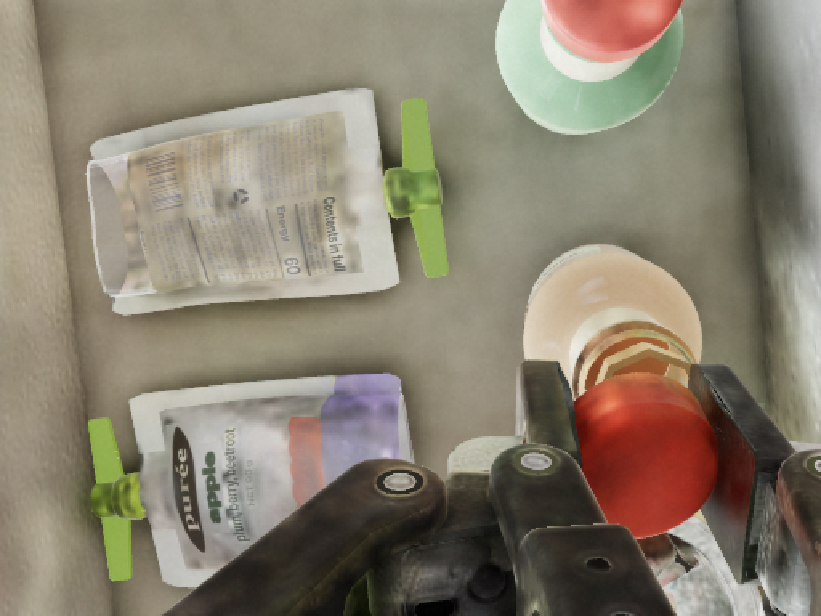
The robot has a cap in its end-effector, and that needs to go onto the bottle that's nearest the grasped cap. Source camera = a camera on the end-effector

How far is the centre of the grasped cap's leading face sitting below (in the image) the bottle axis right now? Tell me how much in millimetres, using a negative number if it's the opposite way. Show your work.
Leading end at [629, 437], bottle at [650, 403]
Gap along the axis ≈ 16.9 mm
Pushed straight on, it lands at [620, 416]
Its miss has a component of 13.8 px down in the image
Scale that way ≈ 5.19 px/mm
Offset = 13.8 / 5.19 = 2.7 mm
Answer: +2.7
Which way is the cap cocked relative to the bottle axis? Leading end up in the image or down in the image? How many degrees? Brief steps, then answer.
Leading end at [629, 437]
10 mm back along its center line: [642, 464]
If it were straight, that would be at [635, 452]
The difference has a component of 13.0 px down in the image
At about 6.05 px/mm, that's 13.0 / 6.05 = 2.1 mm
Its back end leans asin(2.1 / 10) = 12° that way, so its leading end points up in the image
Answer: up, 12°
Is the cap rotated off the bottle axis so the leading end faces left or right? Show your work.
Leading end at [629, 437]
10 mm back along its center line: [642, 464]
If it were straight, that would be at [635, 452]
The difference has a component of 7.9 px right
At about 6.33 px/mm, that's 7.9 / 6.33 = 1.2 mm
Its back end leans asin(1.2 / 10) = 7° that way, so its leading end points left
Answer: left
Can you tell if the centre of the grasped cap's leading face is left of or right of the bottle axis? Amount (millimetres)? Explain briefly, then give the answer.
Leading end at [629, 437], bottle at [650, 403]
Gap along the axis ≈ 16.9 mm
Pushed straight on, it lands at [620, 416]
Its miss has a component of 30.1 px left
Scale that way ≈ 5.39 px/mm
Offset = 30.1 / 5.39 = 5.6 mm
Answer: left, 5.6 mm
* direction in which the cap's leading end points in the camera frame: [0.01, -0.31, 0.95]
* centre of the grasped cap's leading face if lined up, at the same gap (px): [662, 423]
